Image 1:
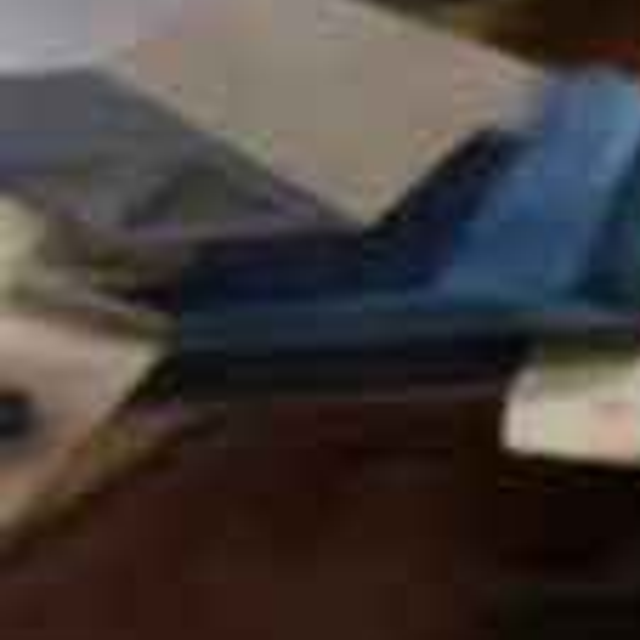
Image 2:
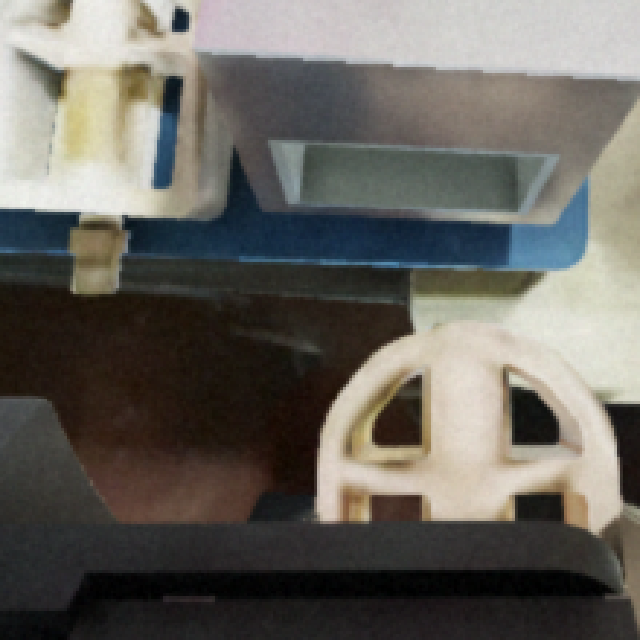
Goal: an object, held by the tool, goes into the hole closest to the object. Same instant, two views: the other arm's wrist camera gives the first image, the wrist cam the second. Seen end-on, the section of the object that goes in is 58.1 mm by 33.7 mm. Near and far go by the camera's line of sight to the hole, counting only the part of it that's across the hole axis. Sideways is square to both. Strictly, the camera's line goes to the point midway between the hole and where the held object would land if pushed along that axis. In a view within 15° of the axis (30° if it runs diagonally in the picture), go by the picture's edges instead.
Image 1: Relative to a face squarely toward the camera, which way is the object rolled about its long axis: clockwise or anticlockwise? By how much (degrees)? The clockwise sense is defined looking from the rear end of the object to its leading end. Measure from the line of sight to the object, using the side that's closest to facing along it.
Clockwise, 23°
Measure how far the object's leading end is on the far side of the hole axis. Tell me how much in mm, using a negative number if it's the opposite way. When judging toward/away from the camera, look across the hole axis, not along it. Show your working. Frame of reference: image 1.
Image 1: leading end at [53, 287], hole at [146, 191]
Image 2: leading end at [465, 327], hole at [412, 181]
Let g be the gap along the axis, d the offset away from image 1's camera, and s the offset downward in image 1
s ≈ 5.0 mm
In image 1 it looks 29.1 mm out along the axis: 0.93 g + 0.37 d = 29.1
In image 2 it looks 13.5 mm across the axis (right is positive): -0.9 d + 0.43 s = 13.5
Solving: g = 36.3 mm, d = -12.6 mm
Answer: -12.6
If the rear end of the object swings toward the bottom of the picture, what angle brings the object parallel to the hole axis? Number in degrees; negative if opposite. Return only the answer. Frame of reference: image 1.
-7
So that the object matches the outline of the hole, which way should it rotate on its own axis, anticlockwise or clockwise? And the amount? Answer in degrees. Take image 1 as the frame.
Clockwise, 6°
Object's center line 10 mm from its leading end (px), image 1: [19, 320]
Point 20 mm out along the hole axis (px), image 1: [74, 245]
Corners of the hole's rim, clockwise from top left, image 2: [281, 143], [546, 157], [518, 212], [298, 202]
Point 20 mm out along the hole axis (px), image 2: [409, 258]
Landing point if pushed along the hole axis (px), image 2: [465, 182]
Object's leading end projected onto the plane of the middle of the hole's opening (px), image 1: [185, 185]
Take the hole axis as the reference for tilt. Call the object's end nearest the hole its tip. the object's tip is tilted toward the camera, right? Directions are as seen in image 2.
yes
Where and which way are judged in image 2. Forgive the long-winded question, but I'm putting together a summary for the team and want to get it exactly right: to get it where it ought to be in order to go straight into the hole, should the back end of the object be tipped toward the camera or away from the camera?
Toward
